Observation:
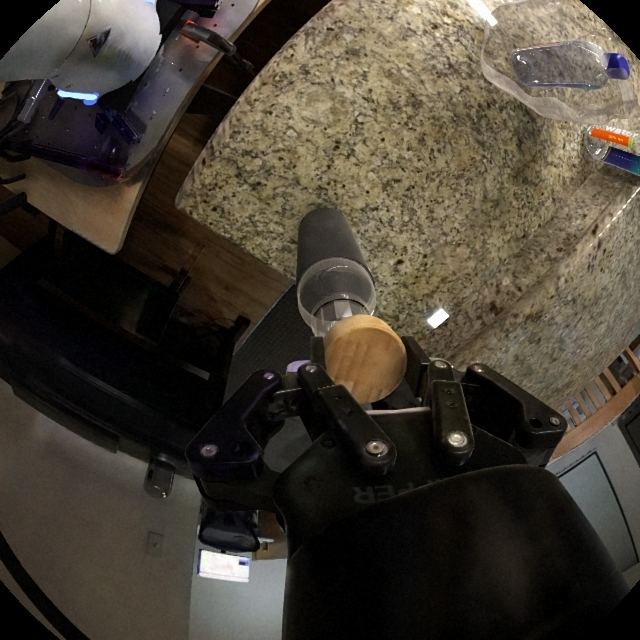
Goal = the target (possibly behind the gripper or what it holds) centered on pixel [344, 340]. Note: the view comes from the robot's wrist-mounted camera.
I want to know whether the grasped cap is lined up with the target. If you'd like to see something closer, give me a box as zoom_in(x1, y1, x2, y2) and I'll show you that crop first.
zoom_in(290, 260, 450, 420)
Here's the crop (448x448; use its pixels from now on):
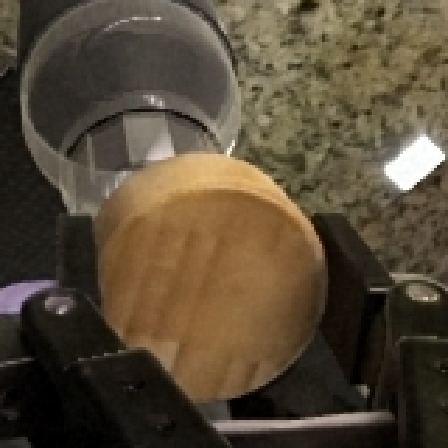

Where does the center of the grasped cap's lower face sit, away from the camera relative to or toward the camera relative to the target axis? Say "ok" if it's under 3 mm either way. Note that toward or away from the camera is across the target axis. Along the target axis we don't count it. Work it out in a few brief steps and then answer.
Leading end at (194, 257), target at (152, 224)
Gap along the axis ≈ 23.8 mm
Pushed straight on, it lands at (179, 191)
Its miss has a component of 27.3 px toward the camera
Scale that way ≈ 2.97 px/mm
Offset = 27.3 / 2.97 = 9.2 mm
Answer: toward

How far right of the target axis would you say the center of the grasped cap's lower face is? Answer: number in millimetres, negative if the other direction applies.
8.5

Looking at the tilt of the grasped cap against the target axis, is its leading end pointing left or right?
left

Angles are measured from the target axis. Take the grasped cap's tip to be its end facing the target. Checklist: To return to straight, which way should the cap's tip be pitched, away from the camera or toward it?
The tip should be pitched 22° toward the camera.

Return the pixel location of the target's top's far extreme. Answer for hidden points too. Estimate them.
(164, 281)

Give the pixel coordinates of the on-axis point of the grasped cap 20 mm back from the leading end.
(210, 294)

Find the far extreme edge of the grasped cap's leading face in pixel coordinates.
(214, 350)

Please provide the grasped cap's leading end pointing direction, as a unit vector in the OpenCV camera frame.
[-0.03, -0.26, 0.96]

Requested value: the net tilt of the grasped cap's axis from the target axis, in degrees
22°
